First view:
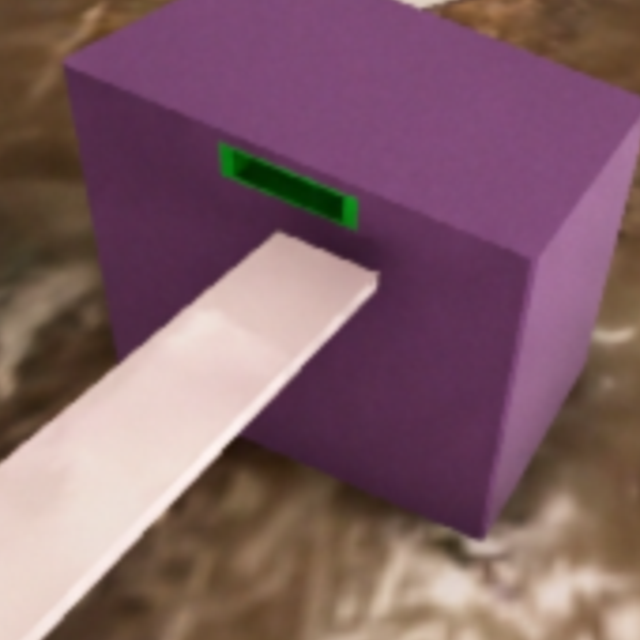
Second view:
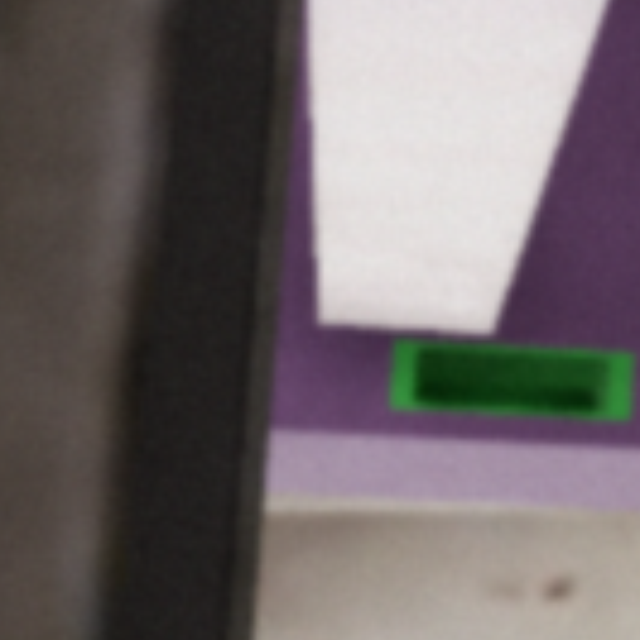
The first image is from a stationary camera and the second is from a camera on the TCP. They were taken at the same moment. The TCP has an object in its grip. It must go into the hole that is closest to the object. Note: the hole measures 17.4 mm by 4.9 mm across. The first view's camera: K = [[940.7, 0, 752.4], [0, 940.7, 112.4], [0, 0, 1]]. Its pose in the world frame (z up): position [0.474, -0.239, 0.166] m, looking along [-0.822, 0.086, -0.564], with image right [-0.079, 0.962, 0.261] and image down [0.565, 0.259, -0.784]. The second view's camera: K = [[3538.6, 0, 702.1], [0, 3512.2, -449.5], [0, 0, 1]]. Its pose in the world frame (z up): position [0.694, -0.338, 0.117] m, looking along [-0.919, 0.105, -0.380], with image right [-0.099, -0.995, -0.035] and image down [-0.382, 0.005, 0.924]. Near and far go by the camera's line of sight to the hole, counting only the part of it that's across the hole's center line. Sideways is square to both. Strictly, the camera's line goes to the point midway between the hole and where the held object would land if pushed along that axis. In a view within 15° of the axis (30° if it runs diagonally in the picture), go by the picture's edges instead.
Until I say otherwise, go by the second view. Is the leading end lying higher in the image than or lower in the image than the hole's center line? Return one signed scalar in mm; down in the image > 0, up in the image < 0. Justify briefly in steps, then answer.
Leading end at [406, 312], hole at [512, 380]
Gap along the axis ≈ 5.2 mm
Pushed straight in, it lands at [405, 322]
Its miss has a component of 55.9 px up in the image
Scale that way ≈ 11.24 px/mm
Offset = 55.9 / 11.24 = 5.0 mm
Final answer: -5.0
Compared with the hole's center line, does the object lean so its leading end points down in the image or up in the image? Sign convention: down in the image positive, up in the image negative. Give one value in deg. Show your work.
Leading end at [406, 312]
50 mm back along its center line: [419, 229]
If it were straight, that would be at [421, 196]
The difference has a component of 32.2 px down in the image
At about 13.19 px/mm, that's 32.2 / 13.19 = 2.4 mm
Its back end leans asin(2.4 / 50) = 3° that way, so its leading end points up in the image
Final answer: -3
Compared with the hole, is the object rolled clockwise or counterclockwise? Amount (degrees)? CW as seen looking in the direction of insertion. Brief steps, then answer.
Across its leading end, its midline runs from [320, 307] to [492, 318]
Matched to the hole, that would run from [320, 308] to [492, 317]
So it's rolled about 0°
Final answer: 0°
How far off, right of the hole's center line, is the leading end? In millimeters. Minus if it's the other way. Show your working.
Leading end at [406, 312], hole at [512, 380]
Gap along the axis ≈ 5.2 mm
Pushed straight in, it lands at [405, 322]
Its miss has a component of 108.3 px left
Scale that way ≈ 11.2 px/mm
Offset = 108.3 / 11.2 = 9.7 mm
Final answer: -9.7
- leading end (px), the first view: [327, 259]
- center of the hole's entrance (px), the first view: [288, 186]
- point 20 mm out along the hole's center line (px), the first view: [178, 279]
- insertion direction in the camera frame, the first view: [0.27, -0.50, 0.82]
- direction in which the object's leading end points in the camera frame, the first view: [0.25, -0.46, 0.85]
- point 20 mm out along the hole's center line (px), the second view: [524, 343]
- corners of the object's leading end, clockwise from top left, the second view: [321, 292], [493, 302], [491, 333], [319, 323]
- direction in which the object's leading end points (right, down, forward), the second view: [-0.10, 0.33, 0.94]
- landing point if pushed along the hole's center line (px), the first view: [350, 236]
